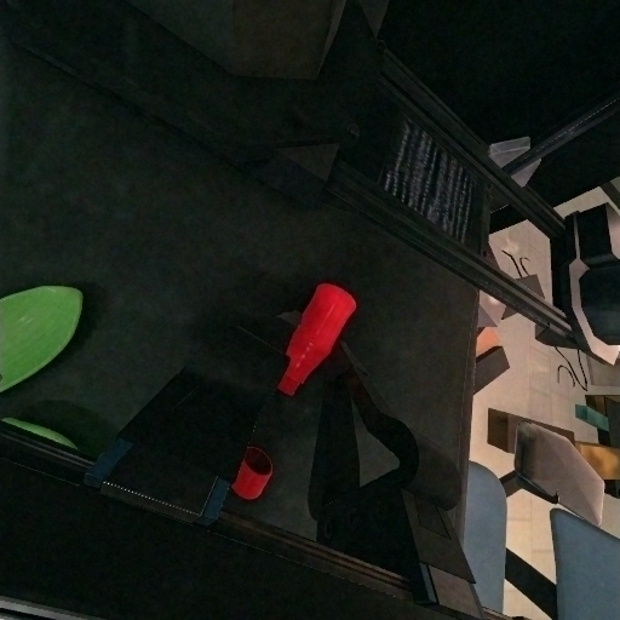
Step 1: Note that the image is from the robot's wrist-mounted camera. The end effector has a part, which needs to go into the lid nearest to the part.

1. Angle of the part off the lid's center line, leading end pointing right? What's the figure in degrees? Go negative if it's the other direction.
1
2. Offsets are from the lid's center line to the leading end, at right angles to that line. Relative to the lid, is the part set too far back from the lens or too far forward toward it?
Too far back from the lens, 3 mm.
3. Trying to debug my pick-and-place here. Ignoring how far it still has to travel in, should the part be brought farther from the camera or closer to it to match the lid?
Closer
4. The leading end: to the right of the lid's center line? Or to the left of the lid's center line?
Left
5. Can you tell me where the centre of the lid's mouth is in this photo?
(257, 460)
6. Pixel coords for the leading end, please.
(282, 388)
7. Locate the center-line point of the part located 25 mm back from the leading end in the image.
(303, 352)
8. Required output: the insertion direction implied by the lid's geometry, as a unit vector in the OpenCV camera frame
[-0.53, 0.83, -0.19]
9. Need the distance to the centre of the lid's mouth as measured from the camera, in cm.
13.5 cm
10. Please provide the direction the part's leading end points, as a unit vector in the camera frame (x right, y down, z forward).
[-0.52, 0.83, -0.20]
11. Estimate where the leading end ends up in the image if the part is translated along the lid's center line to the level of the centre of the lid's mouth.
(246, 447)
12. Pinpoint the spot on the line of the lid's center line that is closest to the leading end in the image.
(294, 397)
